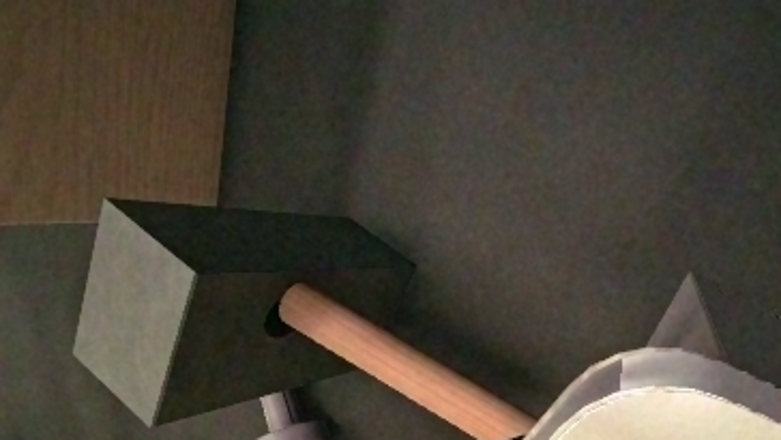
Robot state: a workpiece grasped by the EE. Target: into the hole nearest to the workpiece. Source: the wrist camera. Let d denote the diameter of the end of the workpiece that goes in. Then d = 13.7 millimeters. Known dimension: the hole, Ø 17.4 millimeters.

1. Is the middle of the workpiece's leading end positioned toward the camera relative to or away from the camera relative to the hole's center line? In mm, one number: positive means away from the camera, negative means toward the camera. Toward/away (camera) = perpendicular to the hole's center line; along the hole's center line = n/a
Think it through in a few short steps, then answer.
Leading end at [292, 300], hole at [287, 315]
Gap along the axis ≈ 3.0 mm
Pushed straight in, it lands at [285, 295]
Its miss has a component of 14.4 px toward the camera
Scale that way ≈ 1.93 px/mm
Offset = 14.4 / 1.93 = 7.5 mm
So: -7.5
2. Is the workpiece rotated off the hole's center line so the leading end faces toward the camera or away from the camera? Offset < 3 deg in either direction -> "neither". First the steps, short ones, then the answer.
If it were straight, the workpiece would be seen about 55° from end-on
It's seen about 59° from end-on
Its back end leans 59 - 55 = 4° away from the camera, so its leading end points toward the camera
So: Toward
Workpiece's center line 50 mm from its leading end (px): [428, 381]
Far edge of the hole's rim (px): [299, 324]
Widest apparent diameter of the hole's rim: 55 px
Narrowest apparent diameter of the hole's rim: 32 px
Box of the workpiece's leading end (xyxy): [276, 280, 307, 320]
